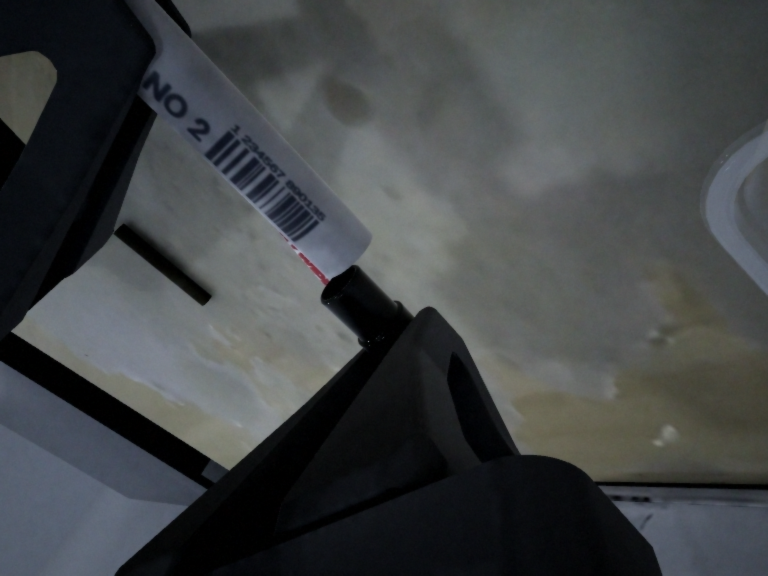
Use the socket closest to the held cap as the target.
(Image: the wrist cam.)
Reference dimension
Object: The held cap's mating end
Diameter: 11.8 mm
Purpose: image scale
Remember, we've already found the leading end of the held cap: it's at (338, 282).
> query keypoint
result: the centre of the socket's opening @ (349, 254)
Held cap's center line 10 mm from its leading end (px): (367, 311)
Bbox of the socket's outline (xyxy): [329, 235, 369, 275]
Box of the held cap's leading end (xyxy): [318, 263, 357, 302]
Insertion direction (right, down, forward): [-0.65, -0.66, -0.38]
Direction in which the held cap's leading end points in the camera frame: [-0.65, -0.66, -0.39]
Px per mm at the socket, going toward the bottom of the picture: 4.5
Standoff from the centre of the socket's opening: 2.9 mm
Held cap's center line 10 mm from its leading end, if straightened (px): (367, 311)
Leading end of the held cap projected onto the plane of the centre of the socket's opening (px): (329, 274)

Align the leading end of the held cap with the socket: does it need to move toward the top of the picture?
Yes

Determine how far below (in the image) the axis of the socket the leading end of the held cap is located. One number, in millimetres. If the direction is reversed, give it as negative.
+6.1
